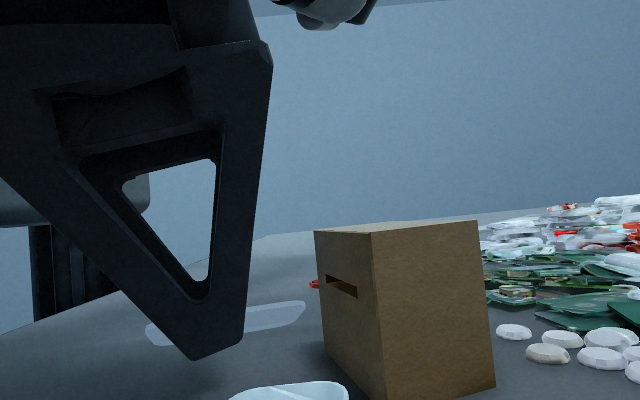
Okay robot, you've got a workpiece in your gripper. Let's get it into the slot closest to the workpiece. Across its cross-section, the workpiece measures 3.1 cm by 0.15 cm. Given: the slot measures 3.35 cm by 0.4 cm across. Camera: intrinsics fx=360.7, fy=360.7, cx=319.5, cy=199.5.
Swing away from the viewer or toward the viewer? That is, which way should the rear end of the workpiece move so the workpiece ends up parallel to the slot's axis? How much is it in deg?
1.4° away

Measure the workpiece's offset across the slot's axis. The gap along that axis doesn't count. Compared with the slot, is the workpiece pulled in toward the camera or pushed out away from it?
Pulled in

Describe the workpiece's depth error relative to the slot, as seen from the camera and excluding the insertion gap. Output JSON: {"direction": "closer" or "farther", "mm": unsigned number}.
{"direction": "closer", "mm": 3.1}

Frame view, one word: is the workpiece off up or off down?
down

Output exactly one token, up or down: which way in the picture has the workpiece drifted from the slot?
down

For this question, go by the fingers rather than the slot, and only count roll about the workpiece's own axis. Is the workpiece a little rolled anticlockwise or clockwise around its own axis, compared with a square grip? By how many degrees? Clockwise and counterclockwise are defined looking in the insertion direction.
26.5° anticlockwise

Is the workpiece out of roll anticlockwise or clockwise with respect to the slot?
Anticlockwise
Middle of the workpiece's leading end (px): (300, 312)
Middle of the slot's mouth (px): (339, 284)
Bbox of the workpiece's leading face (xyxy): [292, 300, 308, 323]
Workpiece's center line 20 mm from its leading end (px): (240, 322)
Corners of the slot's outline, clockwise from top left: (325, 273), (356, 286), (357, 299), (326, 283)
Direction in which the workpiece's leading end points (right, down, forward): [0.95, -0.06, 0.31]
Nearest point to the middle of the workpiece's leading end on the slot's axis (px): (295, 291)
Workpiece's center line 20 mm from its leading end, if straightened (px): (240, 323)
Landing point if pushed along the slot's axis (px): (345, 304)
